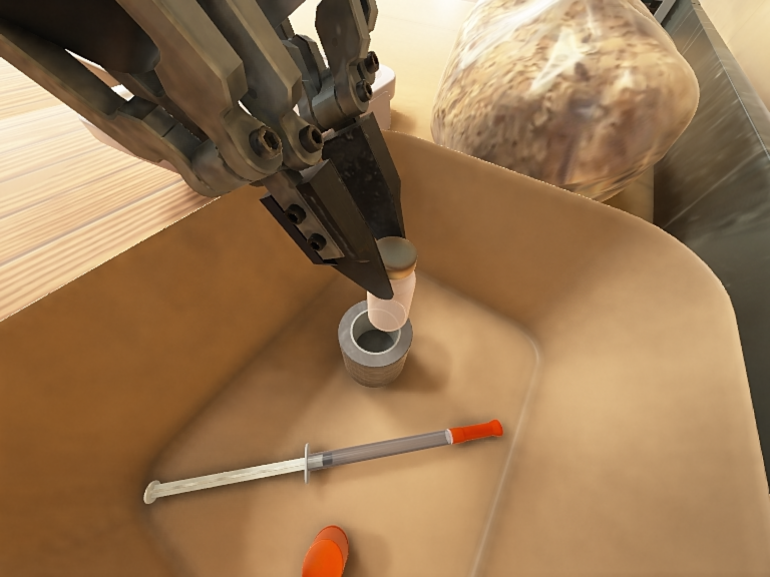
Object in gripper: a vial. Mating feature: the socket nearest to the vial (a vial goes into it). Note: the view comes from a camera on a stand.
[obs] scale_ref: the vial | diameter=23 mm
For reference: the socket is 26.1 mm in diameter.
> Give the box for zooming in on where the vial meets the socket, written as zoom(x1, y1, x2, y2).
zoom(320, 230, 470, 380)
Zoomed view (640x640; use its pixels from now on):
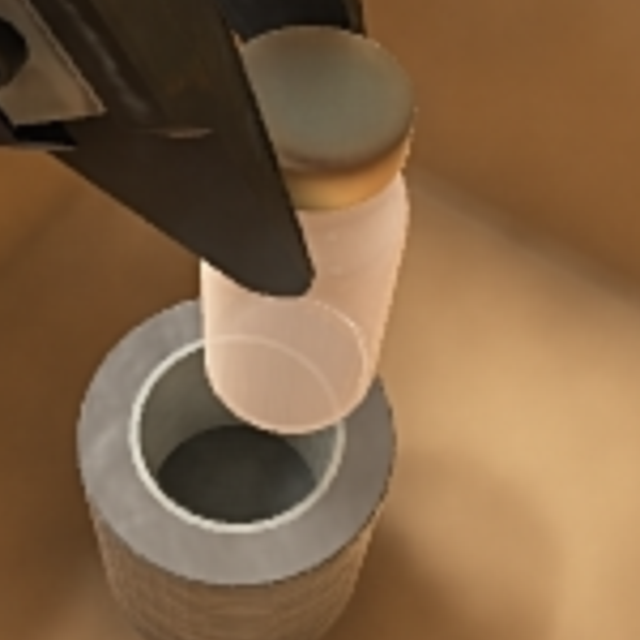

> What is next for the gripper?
Shift the vial 6.2 mm to the left and 10.0 mm toward the viewer. Then guide it straight in.

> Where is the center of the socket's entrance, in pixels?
(237, 427)

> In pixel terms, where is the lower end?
(289, 360)

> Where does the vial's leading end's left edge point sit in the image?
(206, 353)

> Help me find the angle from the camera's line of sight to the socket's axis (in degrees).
25°

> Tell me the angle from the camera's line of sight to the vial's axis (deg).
30°

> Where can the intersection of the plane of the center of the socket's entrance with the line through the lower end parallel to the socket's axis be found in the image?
(289, 364)

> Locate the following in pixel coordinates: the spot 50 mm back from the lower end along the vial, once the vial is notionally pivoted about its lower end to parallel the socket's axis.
(319, 111)
